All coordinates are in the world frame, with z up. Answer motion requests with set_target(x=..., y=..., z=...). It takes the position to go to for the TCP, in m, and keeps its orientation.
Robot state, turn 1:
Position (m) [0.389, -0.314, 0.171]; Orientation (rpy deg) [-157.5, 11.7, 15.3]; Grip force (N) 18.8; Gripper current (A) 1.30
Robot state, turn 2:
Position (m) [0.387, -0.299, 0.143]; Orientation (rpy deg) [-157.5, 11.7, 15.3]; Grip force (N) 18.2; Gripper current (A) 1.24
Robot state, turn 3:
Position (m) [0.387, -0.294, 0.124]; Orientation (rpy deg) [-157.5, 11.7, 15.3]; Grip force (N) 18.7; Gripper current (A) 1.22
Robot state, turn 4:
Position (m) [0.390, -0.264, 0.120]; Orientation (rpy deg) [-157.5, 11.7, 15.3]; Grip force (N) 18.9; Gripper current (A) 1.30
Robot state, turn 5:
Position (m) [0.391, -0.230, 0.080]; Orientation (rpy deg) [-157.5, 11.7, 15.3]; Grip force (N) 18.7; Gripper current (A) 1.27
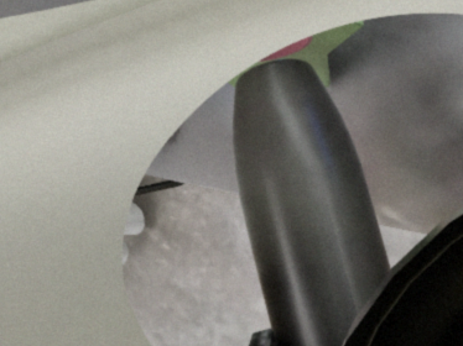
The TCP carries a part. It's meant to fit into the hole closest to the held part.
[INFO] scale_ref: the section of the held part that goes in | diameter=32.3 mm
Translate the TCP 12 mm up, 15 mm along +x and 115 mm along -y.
set_target(x=0.406, y=-0.345, z=0.092)

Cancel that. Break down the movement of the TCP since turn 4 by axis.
[0.001, 0.034, -0.040]

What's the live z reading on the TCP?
0.080 m
